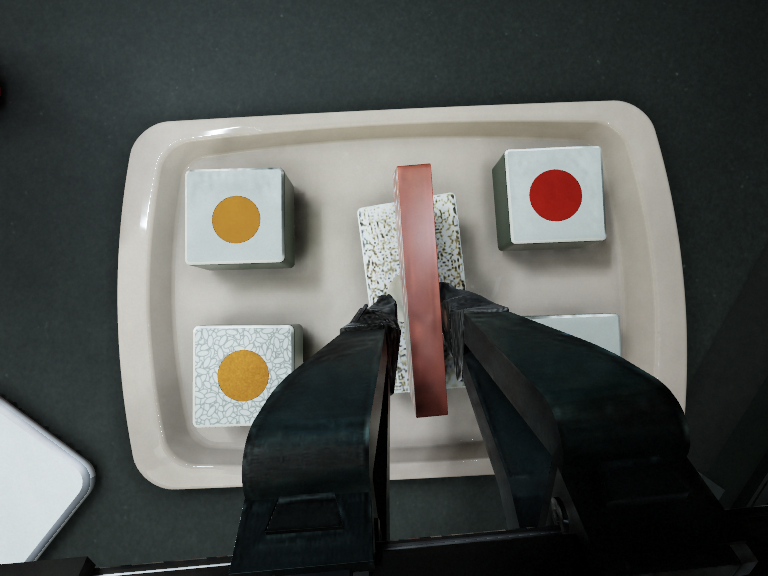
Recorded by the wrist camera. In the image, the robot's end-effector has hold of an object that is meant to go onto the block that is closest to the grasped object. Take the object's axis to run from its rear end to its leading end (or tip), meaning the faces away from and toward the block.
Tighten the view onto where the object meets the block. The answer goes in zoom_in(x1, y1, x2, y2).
zoom_in(250, 120, 600, 470)
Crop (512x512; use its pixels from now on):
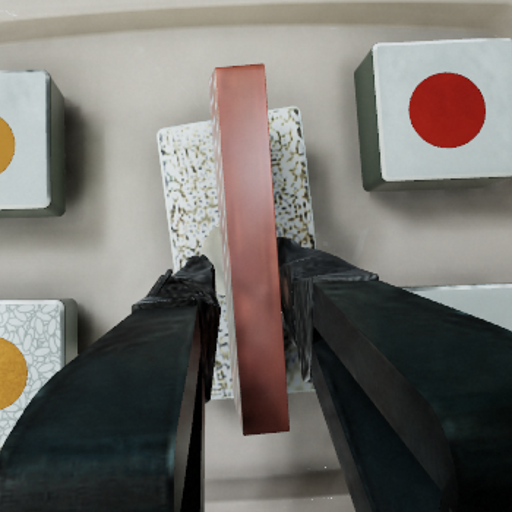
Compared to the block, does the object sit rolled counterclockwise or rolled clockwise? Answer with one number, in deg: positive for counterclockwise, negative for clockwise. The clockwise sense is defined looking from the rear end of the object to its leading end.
-1
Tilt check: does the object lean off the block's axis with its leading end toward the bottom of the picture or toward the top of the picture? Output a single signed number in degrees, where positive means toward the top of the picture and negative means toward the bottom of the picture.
11
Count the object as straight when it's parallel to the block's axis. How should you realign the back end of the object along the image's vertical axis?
Tilt it up
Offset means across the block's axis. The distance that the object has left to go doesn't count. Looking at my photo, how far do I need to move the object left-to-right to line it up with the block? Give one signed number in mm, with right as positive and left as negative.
+1.6 mm
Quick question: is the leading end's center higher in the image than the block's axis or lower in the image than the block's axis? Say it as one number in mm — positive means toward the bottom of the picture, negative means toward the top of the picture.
-1.9
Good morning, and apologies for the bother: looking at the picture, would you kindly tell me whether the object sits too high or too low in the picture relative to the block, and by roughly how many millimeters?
Too high, by 1.9 mm
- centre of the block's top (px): (243, 252)
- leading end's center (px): (241, 242)
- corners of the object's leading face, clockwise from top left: (207, 81), (249, 77), (272, 393), (233, 397)
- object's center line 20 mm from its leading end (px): (251, 254)
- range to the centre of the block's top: 16.5 cm
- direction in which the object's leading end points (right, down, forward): [-0.03, -0.13, 0.99]
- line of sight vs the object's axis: 9°
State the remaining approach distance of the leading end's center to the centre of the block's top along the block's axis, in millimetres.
Can't tell exactly from nearly end-on: about 5 to 23 mm. A side view would help.
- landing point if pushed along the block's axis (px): (237, 245)
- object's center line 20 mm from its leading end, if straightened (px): (249, 236)
